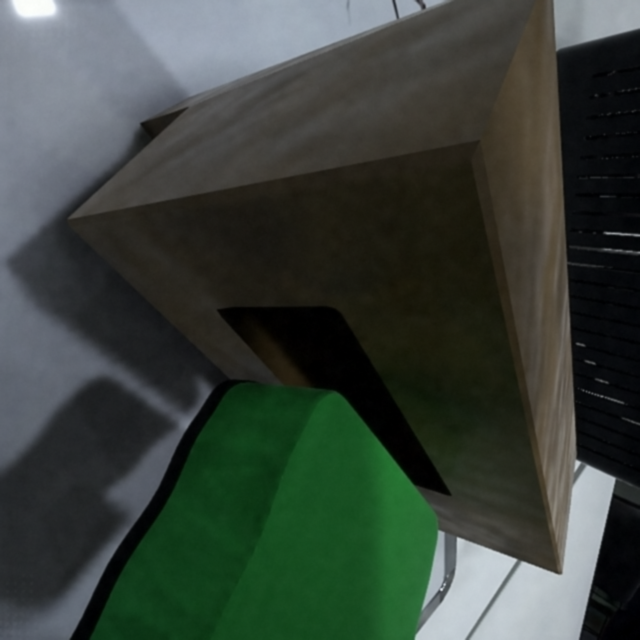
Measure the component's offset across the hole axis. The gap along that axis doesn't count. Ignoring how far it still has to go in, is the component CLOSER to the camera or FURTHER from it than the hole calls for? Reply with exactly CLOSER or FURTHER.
FURTHER
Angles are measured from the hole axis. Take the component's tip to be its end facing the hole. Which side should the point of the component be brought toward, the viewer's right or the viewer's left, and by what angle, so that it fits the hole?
The viewer's right, 2°
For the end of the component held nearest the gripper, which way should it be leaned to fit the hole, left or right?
left
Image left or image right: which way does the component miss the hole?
Image right
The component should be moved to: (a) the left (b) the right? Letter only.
a
